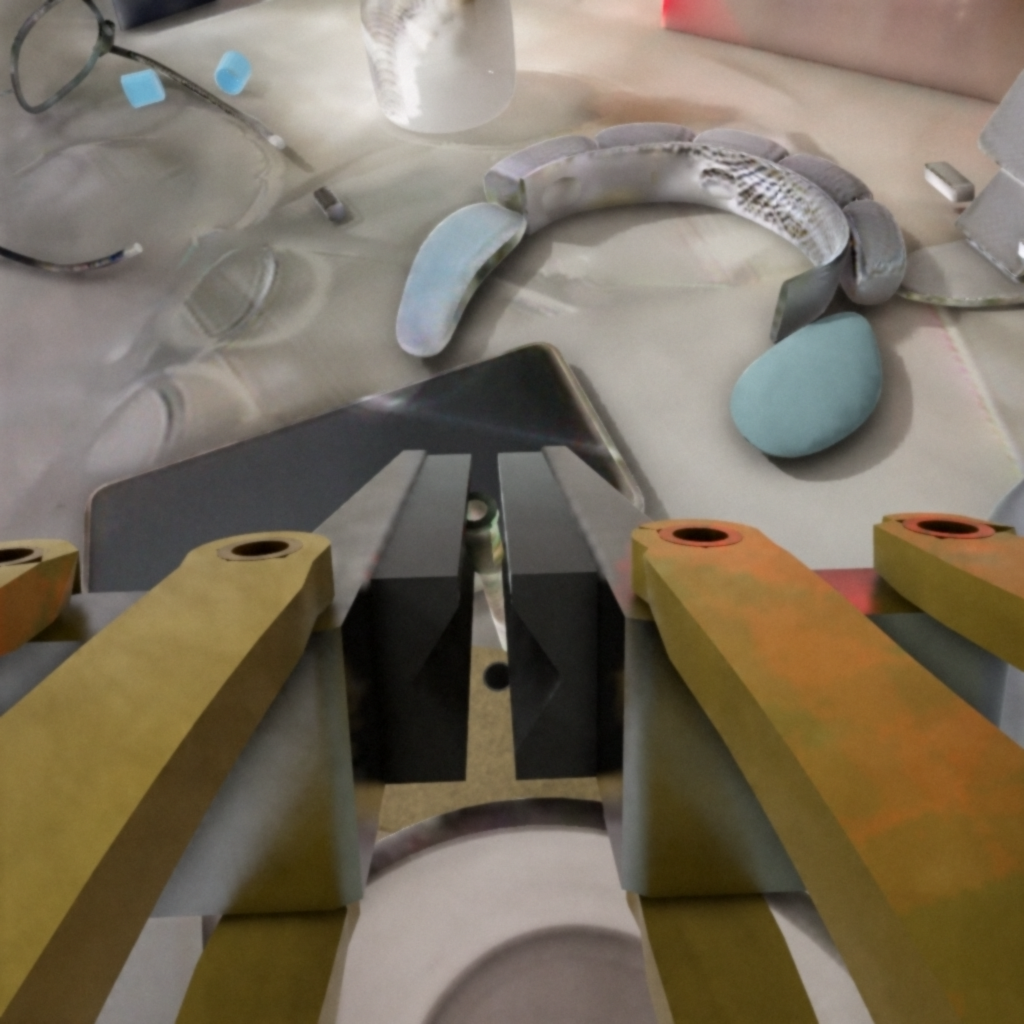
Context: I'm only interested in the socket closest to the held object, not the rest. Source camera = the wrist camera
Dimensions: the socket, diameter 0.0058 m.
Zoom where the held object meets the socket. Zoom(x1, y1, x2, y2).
zoom(430, 550, 600, 720)
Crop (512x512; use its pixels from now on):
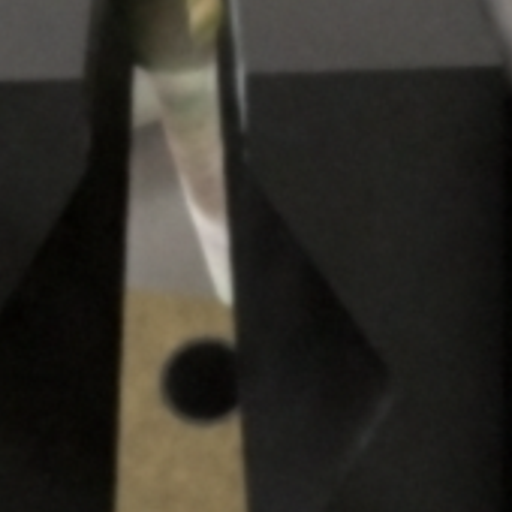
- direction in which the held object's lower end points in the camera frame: [0.10, 0.58, 0.81]
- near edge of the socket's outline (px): (218, 418)
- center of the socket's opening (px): (206, 380)
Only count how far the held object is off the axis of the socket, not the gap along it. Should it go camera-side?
Yes.
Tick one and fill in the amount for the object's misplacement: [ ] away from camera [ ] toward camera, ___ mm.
Away from camera, 2.0 mm
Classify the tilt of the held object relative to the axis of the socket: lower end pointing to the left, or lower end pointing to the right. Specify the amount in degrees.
1° left
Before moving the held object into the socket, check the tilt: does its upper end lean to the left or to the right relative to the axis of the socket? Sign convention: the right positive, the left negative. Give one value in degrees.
1
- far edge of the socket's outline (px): (195, 343)
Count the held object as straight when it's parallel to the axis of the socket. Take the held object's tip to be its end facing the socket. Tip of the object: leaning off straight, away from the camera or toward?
Toward
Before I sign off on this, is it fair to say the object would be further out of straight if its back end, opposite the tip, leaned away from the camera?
Yes
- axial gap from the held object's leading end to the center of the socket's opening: 9.4 mm
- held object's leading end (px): (240, 286)
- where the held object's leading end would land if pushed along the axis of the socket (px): (254, 337)
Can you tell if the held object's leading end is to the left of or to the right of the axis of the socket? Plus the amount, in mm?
4.2 mm right
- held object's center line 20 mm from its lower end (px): (206, 146)
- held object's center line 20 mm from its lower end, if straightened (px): (203, 156)
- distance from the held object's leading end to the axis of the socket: 4.7 mm
